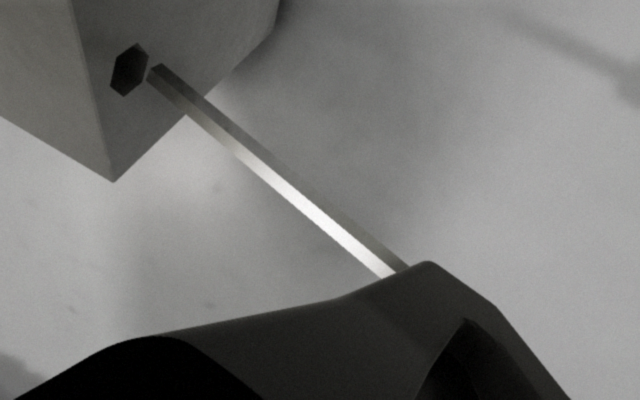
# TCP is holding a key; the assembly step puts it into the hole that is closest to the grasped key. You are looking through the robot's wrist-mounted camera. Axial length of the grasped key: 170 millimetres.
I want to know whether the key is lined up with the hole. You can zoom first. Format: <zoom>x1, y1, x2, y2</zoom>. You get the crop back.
<zoom>50, 0, 290, 240</zoom>
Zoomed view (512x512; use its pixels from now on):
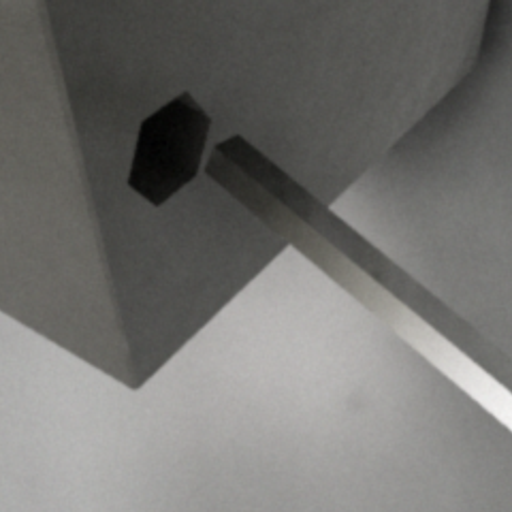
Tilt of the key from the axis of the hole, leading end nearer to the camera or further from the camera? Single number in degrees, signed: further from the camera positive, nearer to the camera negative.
10
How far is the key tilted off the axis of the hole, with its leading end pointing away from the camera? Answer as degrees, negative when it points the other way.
10
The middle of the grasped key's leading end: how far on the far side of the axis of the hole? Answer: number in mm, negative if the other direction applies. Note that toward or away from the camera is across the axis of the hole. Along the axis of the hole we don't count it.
2
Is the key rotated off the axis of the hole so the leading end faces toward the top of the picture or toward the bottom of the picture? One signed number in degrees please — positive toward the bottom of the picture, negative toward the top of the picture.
-8
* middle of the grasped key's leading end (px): (228, 159)
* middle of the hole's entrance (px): (171, 150)
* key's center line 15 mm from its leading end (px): (348, 259)
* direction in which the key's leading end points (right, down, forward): [-0.76, -0.63, 0.18]
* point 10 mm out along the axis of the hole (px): (270, 208)
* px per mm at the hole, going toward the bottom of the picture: 11.6
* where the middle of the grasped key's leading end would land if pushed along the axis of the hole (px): (193, 139)
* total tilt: 13°
